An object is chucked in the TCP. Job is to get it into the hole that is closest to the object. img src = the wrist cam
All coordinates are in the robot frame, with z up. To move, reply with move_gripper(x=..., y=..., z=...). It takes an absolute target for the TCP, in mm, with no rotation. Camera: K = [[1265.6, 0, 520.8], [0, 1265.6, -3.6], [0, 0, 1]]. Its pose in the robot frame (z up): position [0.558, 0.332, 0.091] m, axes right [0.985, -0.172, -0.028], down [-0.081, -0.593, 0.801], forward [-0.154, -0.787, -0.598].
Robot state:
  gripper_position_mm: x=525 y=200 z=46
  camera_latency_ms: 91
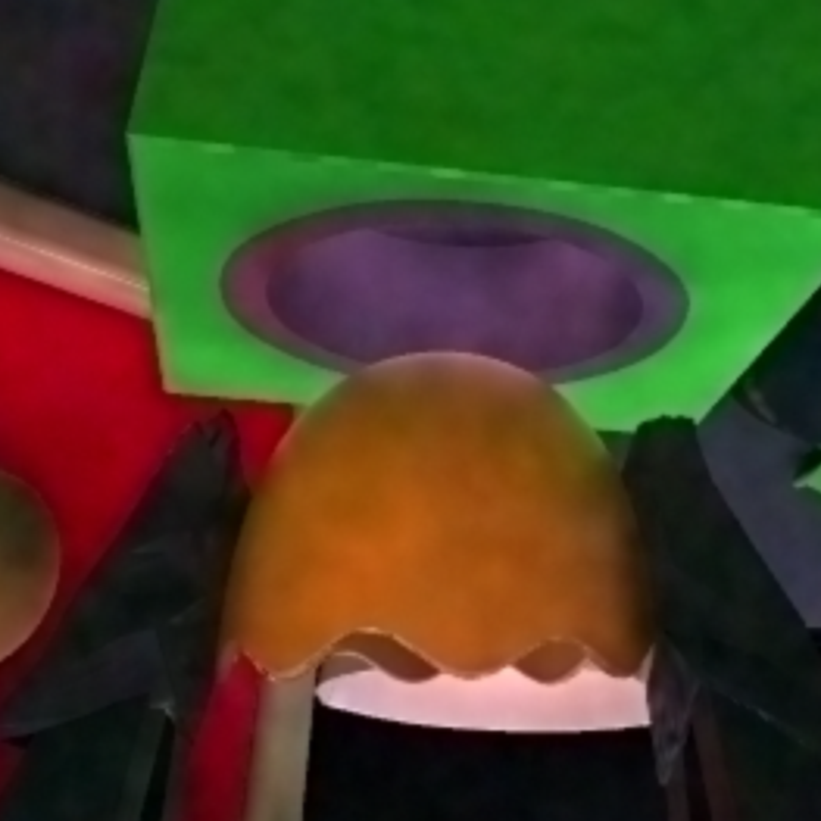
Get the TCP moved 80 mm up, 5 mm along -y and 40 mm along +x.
move_gripper(x=565, y=195, z=126)
